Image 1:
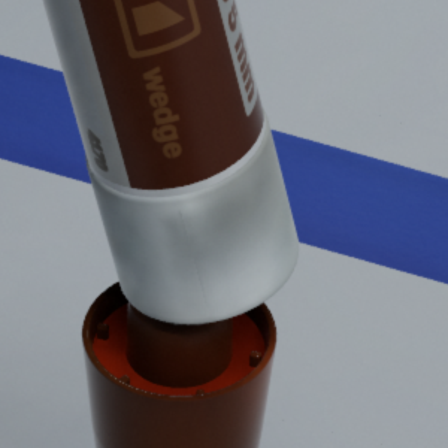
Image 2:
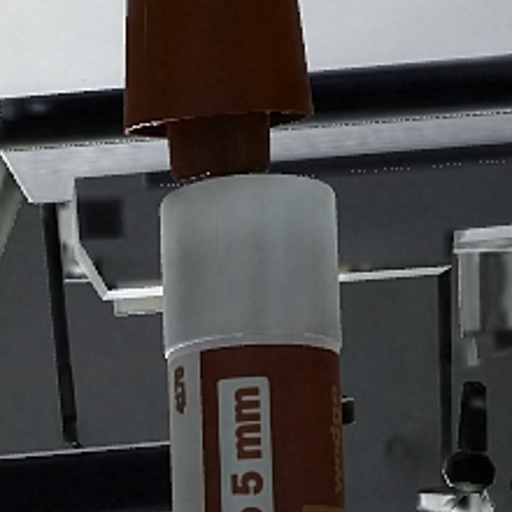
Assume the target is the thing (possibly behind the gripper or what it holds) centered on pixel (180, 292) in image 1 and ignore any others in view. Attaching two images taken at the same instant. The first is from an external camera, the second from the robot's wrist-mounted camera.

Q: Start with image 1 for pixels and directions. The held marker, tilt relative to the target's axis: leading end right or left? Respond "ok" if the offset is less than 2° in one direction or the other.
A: right

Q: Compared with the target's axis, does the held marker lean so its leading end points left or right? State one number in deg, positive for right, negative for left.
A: 13

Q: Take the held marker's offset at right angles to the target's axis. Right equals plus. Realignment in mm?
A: -3 mm

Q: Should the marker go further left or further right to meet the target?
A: left

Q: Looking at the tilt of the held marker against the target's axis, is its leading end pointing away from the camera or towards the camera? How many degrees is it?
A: 3° towards

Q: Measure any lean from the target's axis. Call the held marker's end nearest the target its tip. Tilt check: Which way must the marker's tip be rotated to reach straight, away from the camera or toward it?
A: The tip must be rotated 3° away from the camera.

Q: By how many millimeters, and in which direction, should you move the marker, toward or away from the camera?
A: 2 mm toward the camera

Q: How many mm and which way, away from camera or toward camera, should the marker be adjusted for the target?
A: 2 mm toward the camera.
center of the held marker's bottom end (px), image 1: (210, 264)
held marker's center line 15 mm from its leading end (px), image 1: (178, 146)
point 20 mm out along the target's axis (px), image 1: (183, 137)
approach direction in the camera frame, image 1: [-0.07, 0.74, 0.67]
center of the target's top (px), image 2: (221, 179)
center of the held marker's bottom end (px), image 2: (246, 199)
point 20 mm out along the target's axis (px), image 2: (232, 377)
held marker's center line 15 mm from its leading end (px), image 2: (252, 343)
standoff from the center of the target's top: 2 mm
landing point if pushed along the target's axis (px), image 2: (245, 178)
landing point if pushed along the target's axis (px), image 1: (209, 280)

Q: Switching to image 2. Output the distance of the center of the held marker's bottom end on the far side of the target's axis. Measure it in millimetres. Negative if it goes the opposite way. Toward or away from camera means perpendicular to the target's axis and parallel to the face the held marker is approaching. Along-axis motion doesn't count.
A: 2

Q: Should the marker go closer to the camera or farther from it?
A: Closer
